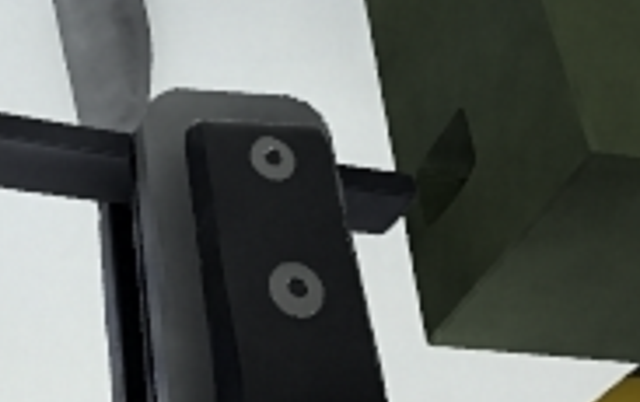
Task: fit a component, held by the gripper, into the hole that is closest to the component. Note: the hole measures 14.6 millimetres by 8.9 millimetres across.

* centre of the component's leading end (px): (404,207)
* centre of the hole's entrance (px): (445,169)
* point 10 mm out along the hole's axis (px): (366,159)
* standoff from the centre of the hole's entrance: 2.3 mm
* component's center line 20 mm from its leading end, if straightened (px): (247,189)
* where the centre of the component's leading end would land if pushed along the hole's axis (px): (422,209)

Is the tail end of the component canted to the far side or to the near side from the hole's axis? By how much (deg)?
1 degree to the far side

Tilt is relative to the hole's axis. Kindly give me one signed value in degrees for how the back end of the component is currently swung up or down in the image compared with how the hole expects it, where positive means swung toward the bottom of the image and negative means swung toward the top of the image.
-4°

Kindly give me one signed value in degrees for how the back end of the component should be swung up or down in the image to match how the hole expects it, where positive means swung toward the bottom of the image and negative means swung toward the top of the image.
+4°

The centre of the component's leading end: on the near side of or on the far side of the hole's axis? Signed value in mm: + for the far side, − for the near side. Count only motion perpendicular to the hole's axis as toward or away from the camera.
5.4

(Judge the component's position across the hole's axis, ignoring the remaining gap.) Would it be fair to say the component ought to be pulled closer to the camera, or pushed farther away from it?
pulled

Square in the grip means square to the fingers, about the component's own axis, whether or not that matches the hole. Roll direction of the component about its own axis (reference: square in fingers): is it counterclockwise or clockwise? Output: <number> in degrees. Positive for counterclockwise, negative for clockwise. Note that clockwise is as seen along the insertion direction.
-1

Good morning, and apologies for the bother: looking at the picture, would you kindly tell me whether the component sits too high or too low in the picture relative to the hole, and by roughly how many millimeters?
Too low, by 5.0 mm

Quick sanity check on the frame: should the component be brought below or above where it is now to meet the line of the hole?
Above

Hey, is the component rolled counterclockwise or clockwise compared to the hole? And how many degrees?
1 degree clockwise

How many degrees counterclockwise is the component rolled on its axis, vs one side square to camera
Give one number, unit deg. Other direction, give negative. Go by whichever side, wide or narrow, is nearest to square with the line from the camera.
34
